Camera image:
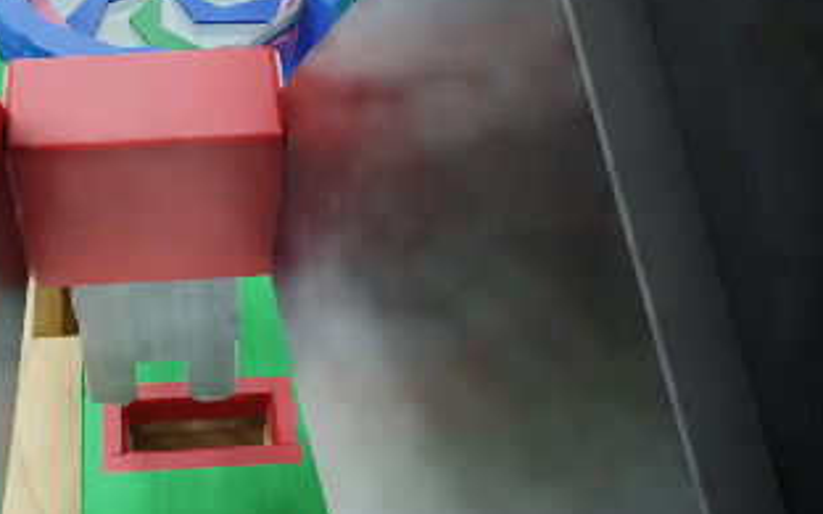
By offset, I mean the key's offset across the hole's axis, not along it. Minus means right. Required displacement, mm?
-4.0 mm
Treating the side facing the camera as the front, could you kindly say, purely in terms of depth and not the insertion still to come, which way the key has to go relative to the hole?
Toward the back
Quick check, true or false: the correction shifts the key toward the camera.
False
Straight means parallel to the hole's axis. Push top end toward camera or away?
away
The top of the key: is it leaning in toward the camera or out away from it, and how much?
In toward the camera, 7 degrees
